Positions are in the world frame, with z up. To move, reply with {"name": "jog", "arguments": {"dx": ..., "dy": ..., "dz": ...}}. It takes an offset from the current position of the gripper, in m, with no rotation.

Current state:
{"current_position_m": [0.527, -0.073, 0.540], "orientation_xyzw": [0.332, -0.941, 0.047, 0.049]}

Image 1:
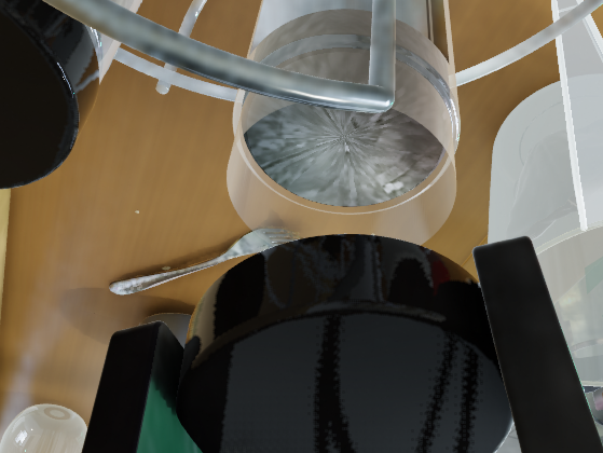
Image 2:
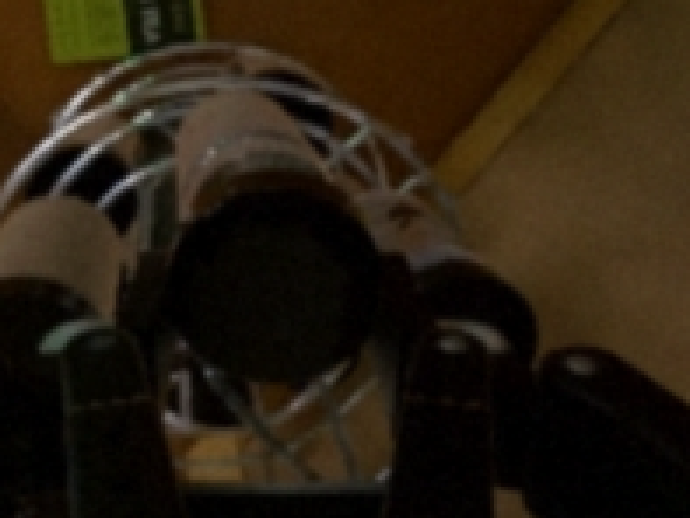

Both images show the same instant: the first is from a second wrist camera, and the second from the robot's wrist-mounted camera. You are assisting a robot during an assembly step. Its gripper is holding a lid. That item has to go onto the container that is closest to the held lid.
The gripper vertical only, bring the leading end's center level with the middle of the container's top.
{"name": "jog", "arguments": {"dx": 0.000, "dy": 0.000, "dz": -0.046}}
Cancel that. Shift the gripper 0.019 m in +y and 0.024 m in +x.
{"name": "jog", "arguments": {"dx": 0.024, "dy": 0.019, "dz": 0.000}}
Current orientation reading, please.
[0.332, -0.941, 0.047, 0.049]
